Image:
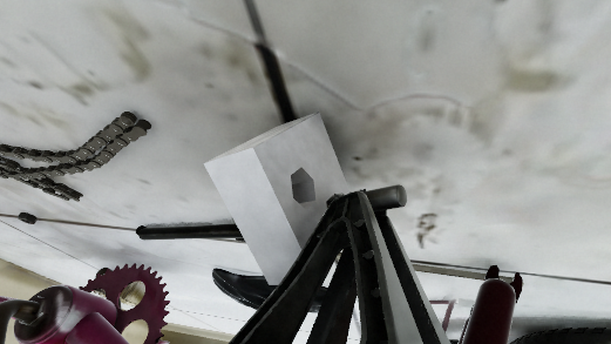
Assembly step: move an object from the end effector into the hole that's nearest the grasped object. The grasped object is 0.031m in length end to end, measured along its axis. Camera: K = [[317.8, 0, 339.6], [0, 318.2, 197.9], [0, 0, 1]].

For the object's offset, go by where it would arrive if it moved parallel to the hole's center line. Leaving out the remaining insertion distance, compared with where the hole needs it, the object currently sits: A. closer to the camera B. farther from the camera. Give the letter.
B
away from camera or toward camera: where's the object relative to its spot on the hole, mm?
away from camera, 8 mm
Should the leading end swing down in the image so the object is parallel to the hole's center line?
no
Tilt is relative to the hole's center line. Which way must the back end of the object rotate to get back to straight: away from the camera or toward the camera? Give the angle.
Away from the camera, 4°
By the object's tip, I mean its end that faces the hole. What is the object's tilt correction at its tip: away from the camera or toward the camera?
The tip needs 4° toward the camera.
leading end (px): (332, 208)
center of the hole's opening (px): (303, 188)
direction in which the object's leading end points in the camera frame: [-0.80, 0.17, 0.57]
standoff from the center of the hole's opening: 7 mm
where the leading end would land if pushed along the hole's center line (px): (319, 210)
